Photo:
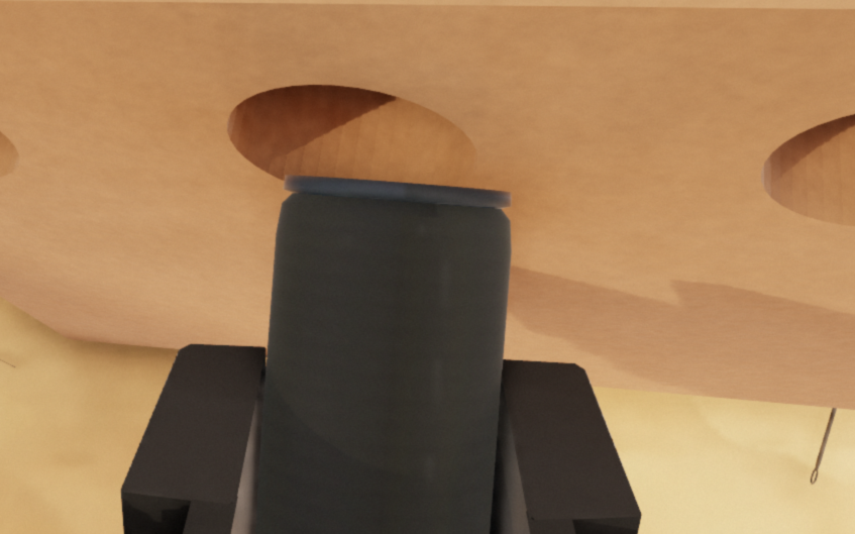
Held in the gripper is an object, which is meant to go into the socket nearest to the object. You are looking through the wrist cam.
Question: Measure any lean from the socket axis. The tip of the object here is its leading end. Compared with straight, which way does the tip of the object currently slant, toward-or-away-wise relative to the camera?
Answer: Toward the camera
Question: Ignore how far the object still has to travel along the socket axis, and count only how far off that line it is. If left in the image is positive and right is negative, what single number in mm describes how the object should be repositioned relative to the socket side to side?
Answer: +4.5 mm
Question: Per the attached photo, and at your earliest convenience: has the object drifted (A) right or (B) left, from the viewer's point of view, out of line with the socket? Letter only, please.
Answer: A
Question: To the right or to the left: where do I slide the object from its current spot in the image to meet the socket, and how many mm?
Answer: To the left, 4.5 mm
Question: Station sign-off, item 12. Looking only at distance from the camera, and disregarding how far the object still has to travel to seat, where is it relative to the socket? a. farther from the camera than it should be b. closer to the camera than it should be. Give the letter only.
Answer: b
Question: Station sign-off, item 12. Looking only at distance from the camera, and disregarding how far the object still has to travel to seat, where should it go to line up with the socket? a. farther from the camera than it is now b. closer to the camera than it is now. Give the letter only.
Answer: a
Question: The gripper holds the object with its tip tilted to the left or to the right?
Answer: The tip is tilted to the left.
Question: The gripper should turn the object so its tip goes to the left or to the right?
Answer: So the tip goes to the right.
